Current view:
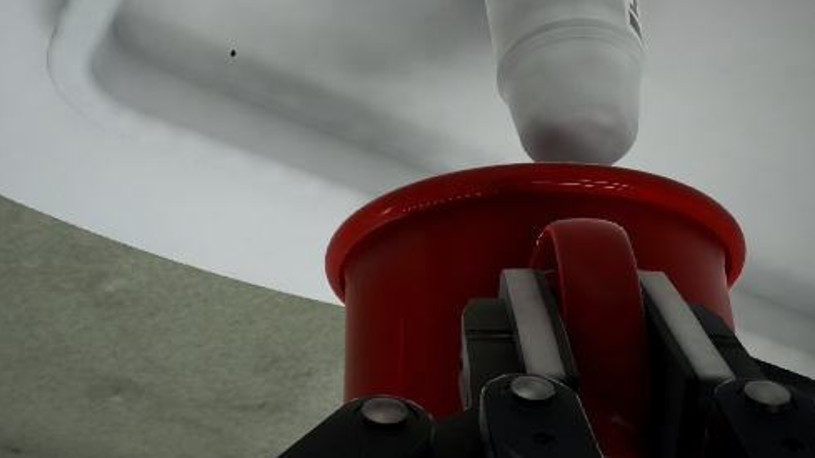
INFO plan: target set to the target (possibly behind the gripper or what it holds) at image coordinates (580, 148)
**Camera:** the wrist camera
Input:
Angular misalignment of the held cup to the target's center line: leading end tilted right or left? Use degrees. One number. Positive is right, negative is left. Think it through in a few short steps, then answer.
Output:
Leading end at (526, 258)
10 mm back along its center line: (529, 298)
If it were straight, that would be at (529, 296)
The difference has a component of 0.5 px left
At about 4.59 px/mm, that's 0.5 / 4.59 = 0.1 mm
Its tail end leans asin(0.1 / 10) = 1° that way, so its leading end points right
=> +1
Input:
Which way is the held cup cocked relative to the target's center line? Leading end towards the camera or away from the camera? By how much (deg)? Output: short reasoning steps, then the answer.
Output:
Leading end at (526, 258)
10 mm back along its center line: (529, 298)
If it were straight, that would be at (529, 296)
The difference has a component of 2.7 px away from the camera
At about 2.26 px/mm, that's 2.7 / 2.26 = 1.2 mm
Its tail end leans asin(1.2 / 10) = 7° that way, so its leading end points towards the camera
=> Towards, 7°
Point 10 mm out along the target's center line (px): (584, 181)
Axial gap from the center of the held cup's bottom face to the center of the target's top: 30.5 mm
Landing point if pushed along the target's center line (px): (518, 152)
